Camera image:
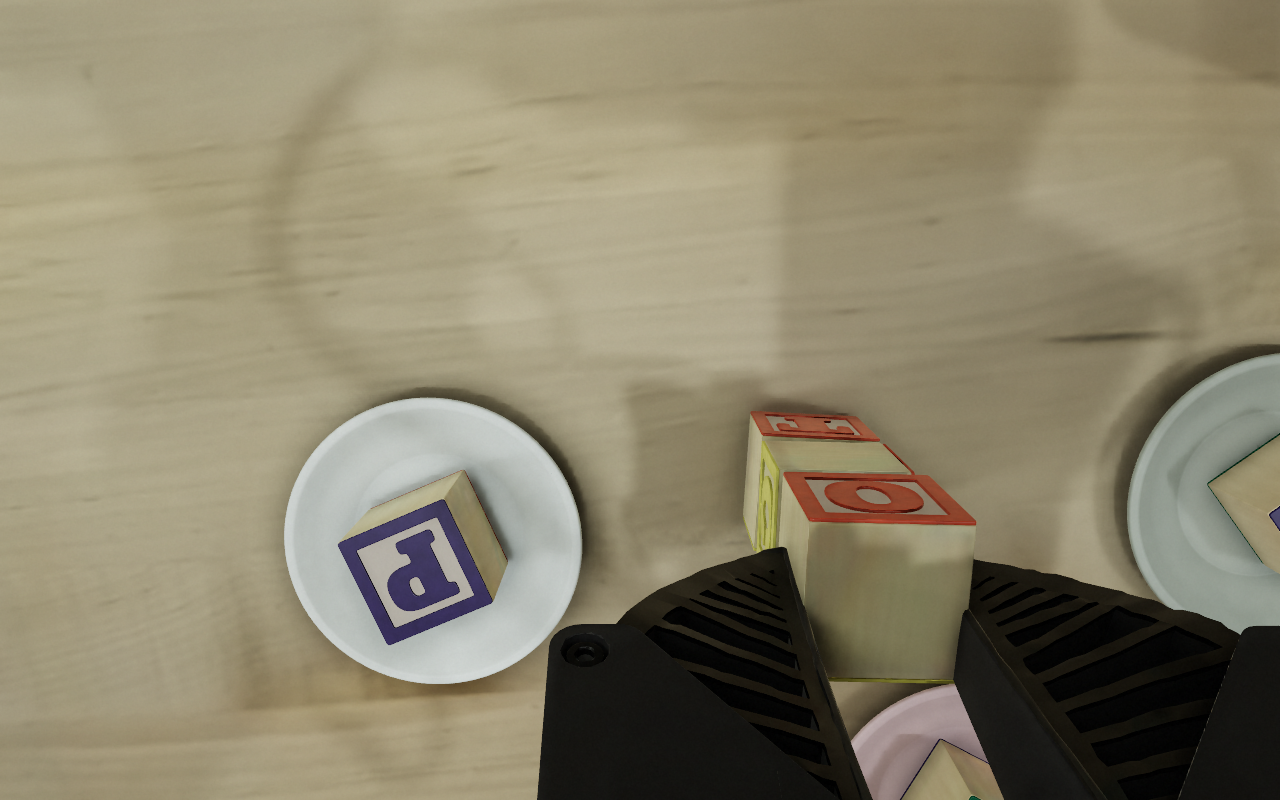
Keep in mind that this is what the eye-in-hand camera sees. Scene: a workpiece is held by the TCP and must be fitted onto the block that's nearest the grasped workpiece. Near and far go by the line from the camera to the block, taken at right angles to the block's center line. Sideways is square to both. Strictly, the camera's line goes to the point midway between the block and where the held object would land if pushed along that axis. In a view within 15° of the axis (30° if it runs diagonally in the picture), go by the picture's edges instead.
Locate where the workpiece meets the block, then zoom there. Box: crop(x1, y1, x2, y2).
crop(680, 410, 950, 680)
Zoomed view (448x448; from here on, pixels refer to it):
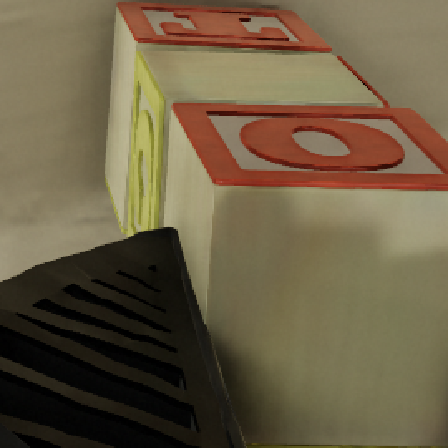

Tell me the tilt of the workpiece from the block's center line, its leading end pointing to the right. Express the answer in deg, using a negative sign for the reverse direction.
-0.3

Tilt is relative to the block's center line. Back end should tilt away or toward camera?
toward

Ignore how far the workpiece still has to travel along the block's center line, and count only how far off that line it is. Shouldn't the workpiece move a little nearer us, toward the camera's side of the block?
No

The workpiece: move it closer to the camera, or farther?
Farther

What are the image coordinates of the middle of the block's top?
[269, 206]

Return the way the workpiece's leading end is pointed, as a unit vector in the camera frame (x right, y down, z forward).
[-0.02, -0.21, 0.98]

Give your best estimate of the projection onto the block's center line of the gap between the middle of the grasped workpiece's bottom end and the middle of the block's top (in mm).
19 mm

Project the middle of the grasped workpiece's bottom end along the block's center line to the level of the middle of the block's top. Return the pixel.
[254, 178]

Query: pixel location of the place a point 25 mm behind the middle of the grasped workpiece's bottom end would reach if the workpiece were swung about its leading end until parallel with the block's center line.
[328, 298]
